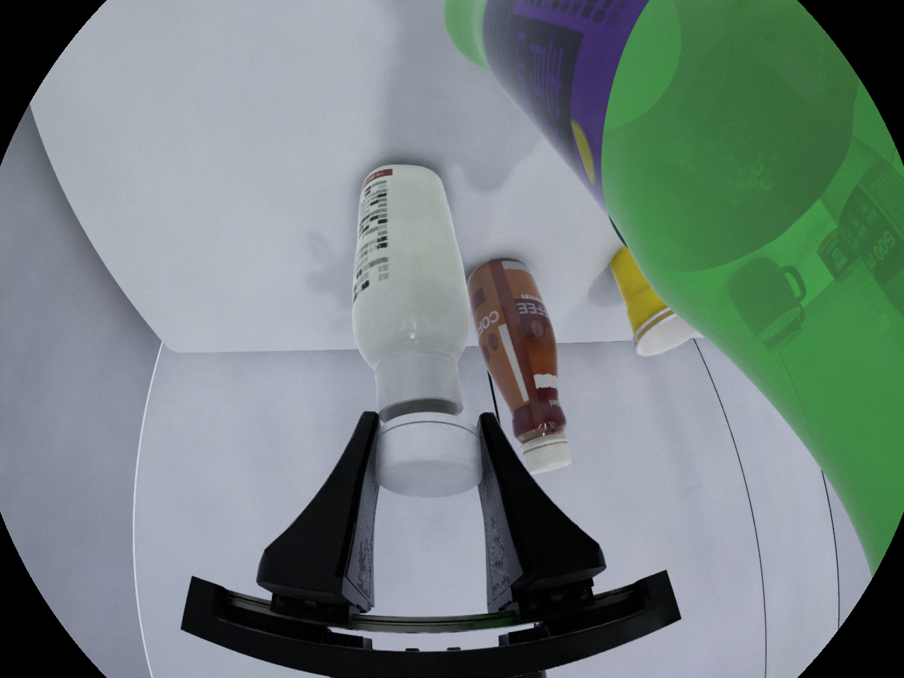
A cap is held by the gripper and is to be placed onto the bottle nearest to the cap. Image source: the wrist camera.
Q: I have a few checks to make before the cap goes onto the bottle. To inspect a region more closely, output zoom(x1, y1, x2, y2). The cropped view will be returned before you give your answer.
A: zoom(330, 330, 490, 490)
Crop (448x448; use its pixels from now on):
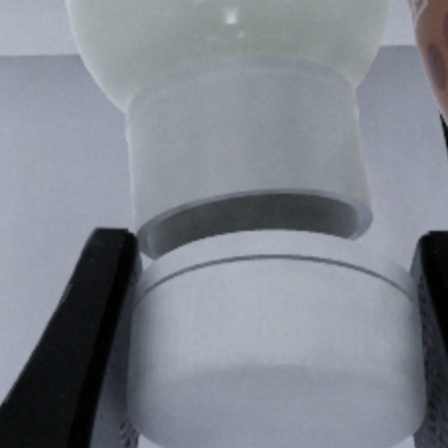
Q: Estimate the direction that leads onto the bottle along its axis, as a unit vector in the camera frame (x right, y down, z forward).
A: [-0.14, -0.84, 0.52]
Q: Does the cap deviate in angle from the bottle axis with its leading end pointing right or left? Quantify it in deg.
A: Right, 6°
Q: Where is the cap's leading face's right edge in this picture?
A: (418, 303)
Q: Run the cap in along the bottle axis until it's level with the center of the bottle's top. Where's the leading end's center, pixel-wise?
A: (266, 236)
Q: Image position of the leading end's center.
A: (275, 308)
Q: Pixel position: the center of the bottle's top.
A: (254, 234)
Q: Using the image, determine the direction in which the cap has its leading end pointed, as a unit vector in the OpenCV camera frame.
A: [-0.04, -0.69, 0.73]
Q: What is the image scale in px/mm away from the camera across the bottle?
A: 2.3
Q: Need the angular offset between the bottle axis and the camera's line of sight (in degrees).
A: 71°
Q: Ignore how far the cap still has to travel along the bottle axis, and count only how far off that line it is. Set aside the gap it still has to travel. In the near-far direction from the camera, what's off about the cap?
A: It's too far from the camera.
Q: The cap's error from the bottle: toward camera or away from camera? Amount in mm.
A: Away from camera, 2 mm.
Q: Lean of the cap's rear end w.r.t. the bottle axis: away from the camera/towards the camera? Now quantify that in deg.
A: Towards, 15°
